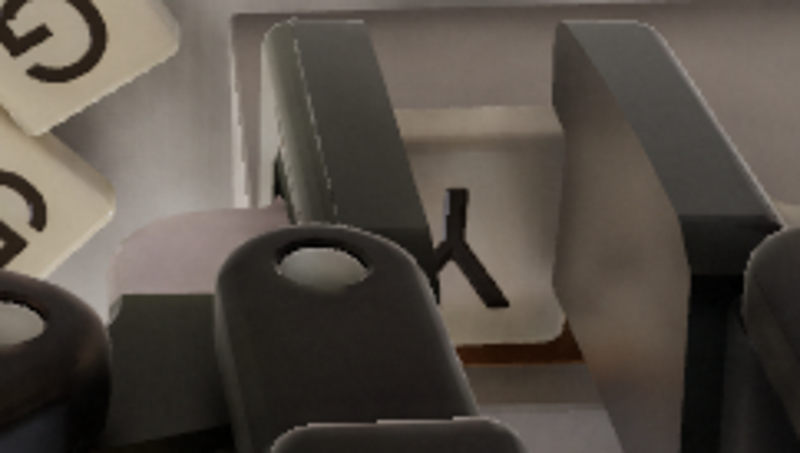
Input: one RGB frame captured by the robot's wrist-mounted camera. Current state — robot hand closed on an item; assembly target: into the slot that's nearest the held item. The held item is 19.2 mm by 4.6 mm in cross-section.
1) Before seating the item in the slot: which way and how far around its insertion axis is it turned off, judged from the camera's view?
counterclockwise 5°
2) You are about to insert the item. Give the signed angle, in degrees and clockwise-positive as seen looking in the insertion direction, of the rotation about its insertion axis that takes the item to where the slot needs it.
+5°
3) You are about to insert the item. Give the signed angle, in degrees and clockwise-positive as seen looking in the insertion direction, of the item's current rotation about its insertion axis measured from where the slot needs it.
-5°
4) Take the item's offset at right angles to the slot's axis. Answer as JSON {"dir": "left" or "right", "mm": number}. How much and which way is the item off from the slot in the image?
{"dir": "left", "mm": 4.0}
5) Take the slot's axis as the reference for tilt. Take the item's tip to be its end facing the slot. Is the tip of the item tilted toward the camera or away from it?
away
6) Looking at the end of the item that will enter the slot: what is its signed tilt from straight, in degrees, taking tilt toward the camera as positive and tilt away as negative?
-2°
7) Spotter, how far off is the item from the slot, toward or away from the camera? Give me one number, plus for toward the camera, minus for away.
+1.8 mm
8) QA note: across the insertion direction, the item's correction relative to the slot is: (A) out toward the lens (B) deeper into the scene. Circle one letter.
B
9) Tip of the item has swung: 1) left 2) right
1
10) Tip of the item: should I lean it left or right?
Right.
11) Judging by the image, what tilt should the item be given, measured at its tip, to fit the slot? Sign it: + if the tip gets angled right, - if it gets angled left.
3°
